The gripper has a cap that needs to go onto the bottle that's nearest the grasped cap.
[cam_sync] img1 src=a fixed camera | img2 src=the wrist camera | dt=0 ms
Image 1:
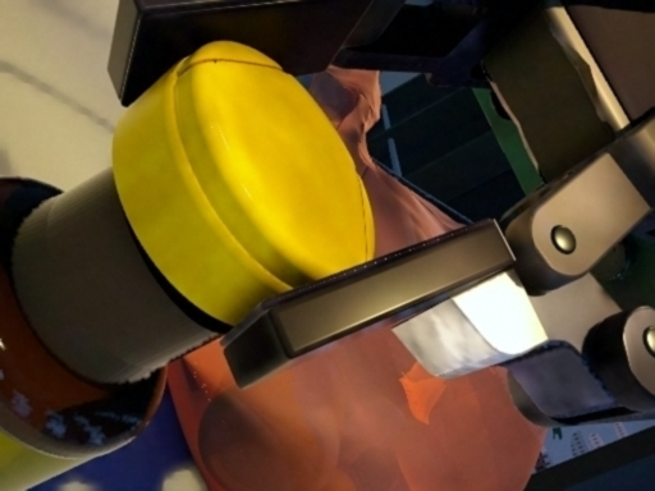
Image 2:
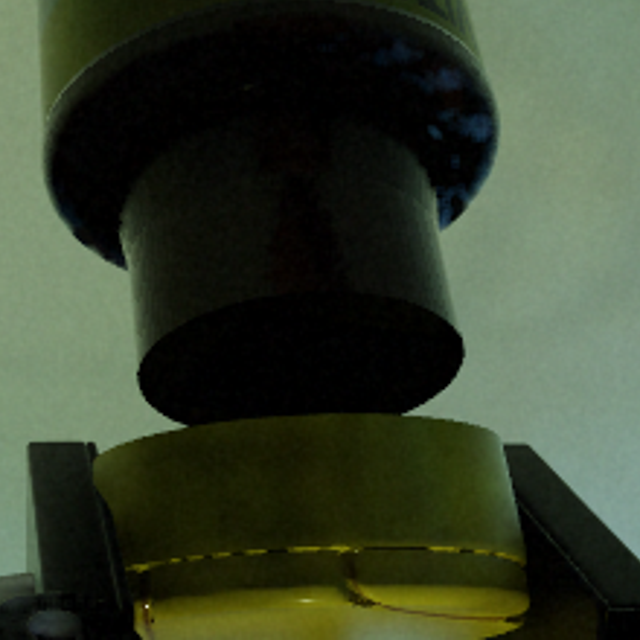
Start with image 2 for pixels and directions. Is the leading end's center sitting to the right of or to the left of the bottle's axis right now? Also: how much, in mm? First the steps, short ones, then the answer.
Leading end at (292, 458), bottle at (298, 371)
Gap along the axis ≈ 8.0 mm
Pushed straight on, it lands at (281, 383)
Its miss has a component of 18.2 px to the left
Scale that way ≈ 10.09 px/mm
Offset = 18.2 / 10.09 = 1.8 mm
Answer: 1.8 mm left
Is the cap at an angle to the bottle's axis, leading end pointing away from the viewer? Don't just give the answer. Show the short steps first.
If it were straight, the cap would be seen about 67° from end-on
It's seen about 79° from end-on
Its tail end leans 79 - 67 = 12° away from the viewer, so its leading end points toward the viewer
Answer: No
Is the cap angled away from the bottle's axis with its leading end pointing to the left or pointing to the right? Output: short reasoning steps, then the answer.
Leading end at (292, 458)
10 mm back along its center line: (304, 563)
If it were straight, that would be at (306, 557)
The difference has a component of 3.5 px to the left
At about 10.7 px/mm, that's 3.5 / 10.7 = 0.3 mm
Its tail end leans asin(0.3 / 10) = 2° that way, so its leading end points to the right
Answer: Right
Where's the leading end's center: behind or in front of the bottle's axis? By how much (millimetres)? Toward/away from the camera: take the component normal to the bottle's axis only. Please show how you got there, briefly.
Image 2: leading end at (292, 458), bottle at (298, 371)
Image 1: leading end at (219, 208), bottle at (188, 240)
Let g be the gap along the axis, d the offset away from image 2's camera, and s the offset to the right in image 2
s ≈ -1.8 mm
In image 2 it looks 8.3 mm out along the axis: 0.9 g + 0.44 d = 8.3
In image 1 it looks 6.4 mm out along the axis: 0.91 g - 0.4 d - 0.03 s = 6.4
Solving: g = 8.0 mm, d = 2.4 mm
Answer: 2.4 mm behind
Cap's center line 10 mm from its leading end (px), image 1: (268, 177)
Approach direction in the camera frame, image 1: [-0.86, 0.44, 0.24]
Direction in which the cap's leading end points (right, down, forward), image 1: [-0.78, 0.43, 0.45]
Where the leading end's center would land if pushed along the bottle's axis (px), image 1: (176, 232)
